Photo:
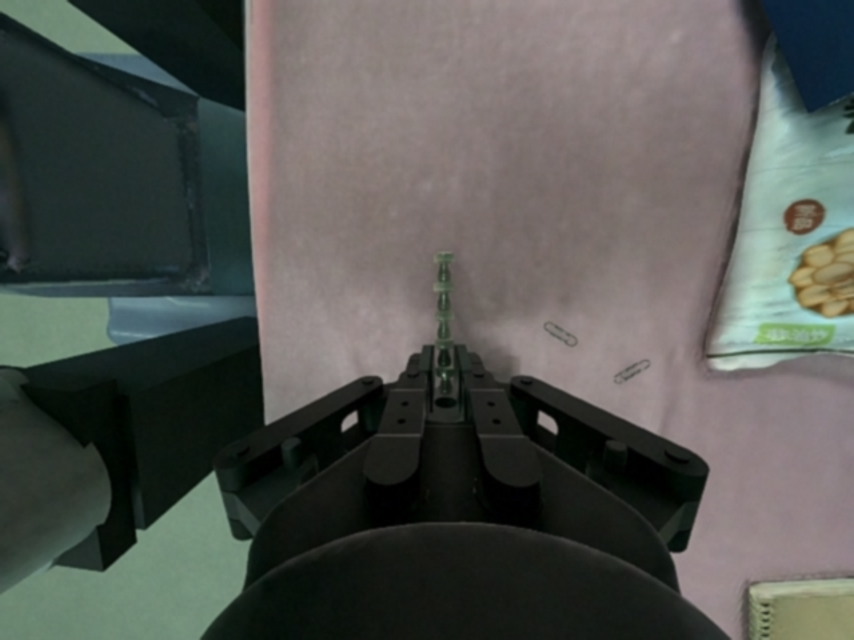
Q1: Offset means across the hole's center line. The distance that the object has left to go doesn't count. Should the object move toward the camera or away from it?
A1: toward
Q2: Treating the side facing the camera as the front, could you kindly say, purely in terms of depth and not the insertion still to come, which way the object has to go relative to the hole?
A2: Toward the front
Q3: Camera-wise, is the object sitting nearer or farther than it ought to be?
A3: farther
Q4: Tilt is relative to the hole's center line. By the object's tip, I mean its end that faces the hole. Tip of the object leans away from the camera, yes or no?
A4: No
